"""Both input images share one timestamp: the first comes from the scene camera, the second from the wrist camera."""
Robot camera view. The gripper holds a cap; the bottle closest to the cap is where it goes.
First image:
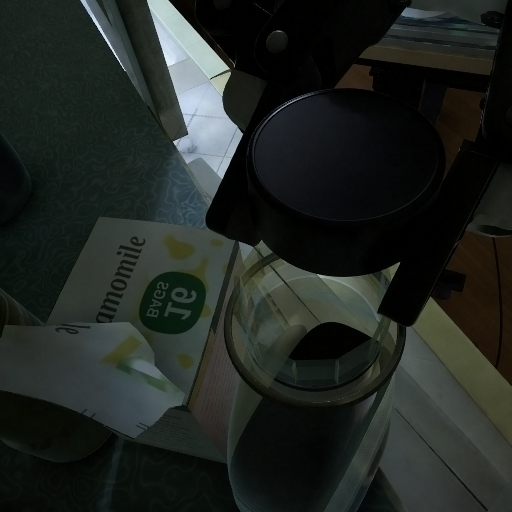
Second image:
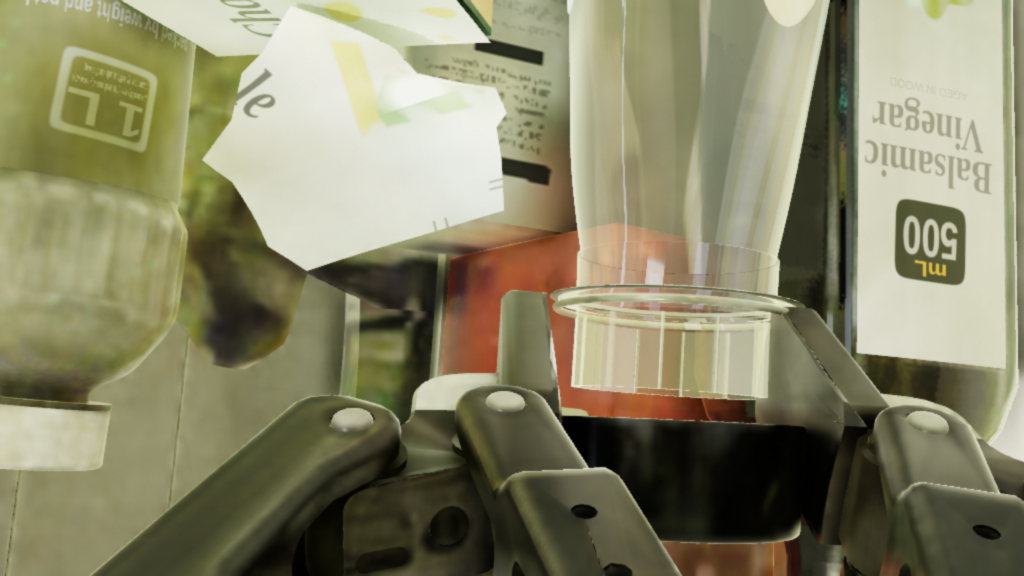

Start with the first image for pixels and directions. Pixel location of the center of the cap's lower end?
[338, 200]
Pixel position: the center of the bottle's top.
[310, 289]
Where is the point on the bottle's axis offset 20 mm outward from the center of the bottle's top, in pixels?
[308, 235]
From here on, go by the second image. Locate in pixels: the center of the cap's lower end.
[666, 420]
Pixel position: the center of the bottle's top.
[670, 392]
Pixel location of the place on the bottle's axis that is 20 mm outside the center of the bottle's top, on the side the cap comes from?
[664, 510]
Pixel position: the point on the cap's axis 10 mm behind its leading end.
[664, 487]
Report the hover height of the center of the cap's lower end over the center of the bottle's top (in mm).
5
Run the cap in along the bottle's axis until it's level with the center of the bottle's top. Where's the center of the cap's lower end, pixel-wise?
[667, 387]
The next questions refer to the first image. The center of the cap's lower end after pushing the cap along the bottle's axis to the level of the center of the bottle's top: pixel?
[338, 214]
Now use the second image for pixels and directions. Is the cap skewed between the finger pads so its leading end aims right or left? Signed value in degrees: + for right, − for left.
0
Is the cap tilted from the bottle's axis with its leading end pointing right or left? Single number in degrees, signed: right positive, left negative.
-1
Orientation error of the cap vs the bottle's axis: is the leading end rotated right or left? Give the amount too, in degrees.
1° left
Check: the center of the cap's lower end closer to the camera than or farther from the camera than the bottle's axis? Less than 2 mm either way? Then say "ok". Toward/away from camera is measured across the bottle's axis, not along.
closer
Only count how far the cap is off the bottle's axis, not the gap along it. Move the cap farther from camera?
Yes
